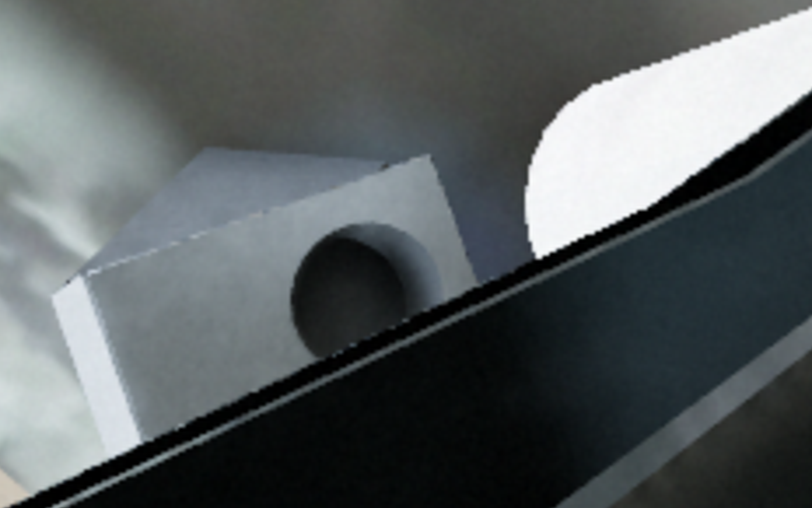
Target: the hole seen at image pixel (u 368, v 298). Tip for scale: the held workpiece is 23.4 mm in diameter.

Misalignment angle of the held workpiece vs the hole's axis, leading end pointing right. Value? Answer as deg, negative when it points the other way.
+3
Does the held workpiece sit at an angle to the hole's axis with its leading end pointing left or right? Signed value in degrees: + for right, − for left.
+3
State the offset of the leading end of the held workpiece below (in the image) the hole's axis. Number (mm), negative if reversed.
+6
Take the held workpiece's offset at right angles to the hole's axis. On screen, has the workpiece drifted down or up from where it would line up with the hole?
Down
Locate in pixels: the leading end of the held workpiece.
[651, 206]
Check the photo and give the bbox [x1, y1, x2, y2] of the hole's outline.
[290, 221, 443, 376]
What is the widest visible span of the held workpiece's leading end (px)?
268 px
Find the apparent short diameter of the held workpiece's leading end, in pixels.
245 px
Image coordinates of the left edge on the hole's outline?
[290, 294]
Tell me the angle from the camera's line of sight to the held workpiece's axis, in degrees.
24°
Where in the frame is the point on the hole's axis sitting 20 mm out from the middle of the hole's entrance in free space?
[404, 287]
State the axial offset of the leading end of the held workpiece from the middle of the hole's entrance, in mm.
148 mm
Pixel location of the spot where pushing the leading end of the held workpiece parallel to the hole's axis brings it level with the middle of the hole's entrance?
[265, 327]
